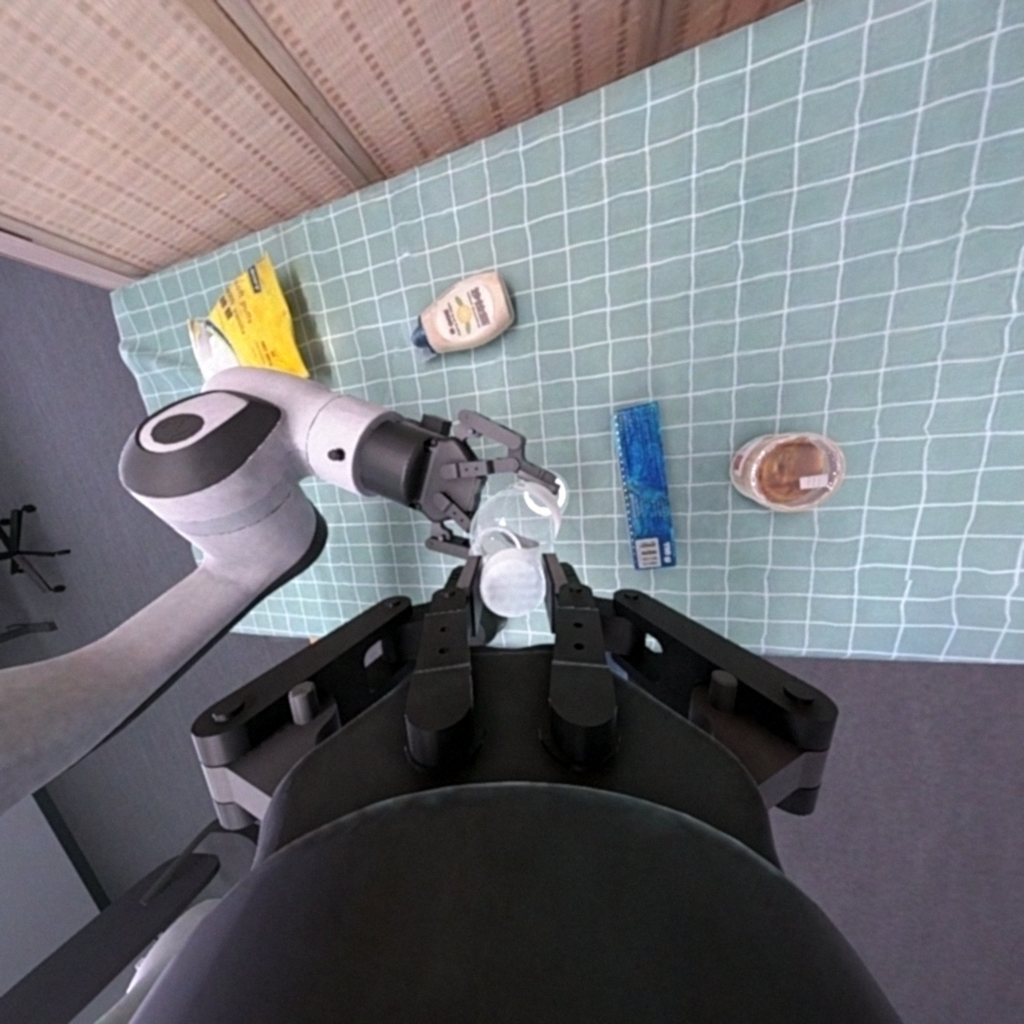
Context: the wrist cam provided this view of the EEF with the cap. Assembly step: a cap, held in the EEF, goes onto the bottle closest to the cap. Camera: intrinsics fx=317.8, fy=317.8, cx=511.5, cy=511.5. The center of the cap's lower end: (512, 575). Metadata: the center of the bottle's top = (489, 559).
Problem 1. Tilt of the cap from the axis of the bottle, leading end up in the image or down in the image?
up
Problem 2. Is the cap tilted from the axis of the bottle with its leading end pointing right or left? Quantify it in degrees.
left, 15°
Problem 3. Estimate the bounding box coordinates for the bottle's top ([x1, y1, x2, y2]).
[468, 537, 512, 581]
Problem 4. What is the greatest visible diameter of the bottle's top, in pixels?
46 px
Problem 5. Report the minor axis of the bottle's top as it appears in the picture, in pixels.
41 px
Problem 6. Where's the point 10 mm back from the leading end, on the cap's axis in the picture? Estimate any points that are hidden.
(512, 586)
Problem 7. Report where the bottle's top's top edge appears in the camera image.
(489, 537)
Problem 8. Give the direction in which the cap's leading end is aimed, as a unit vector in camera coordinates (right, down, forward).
[-0.01, -0.30, 0.95]
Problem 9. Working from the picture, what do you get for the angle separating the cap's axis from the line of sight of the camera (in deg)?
29°
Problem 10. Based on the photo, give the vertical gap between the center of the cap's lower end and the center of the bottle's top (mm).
19.4 mm
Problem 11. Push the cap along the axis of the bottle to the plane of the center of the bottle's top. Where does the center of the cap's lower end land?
(521, 560)
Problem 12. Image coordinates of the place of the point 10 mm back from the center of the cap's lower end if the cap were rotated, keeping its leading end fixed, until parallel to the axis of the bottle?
(507, 584)
